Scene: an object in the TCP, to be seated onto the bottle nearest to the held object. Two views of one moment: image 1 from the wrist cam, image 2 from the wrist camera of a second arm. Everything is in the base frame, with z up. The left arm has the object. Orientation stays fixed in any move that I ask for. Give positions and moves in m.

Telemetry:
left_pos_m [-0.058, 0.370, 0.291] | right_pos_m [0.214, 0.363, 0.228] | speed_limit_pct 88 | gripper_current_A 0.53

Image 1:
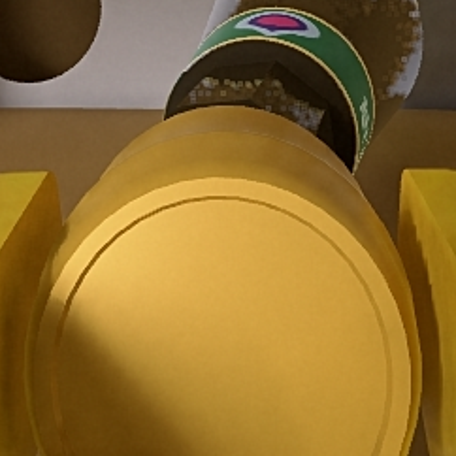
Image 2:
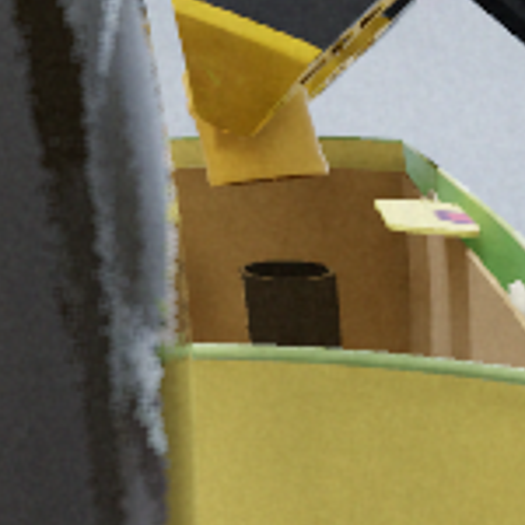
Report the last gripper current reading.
0.53 A

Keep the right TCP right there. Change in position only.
[0.000, 0.000, 0.000]
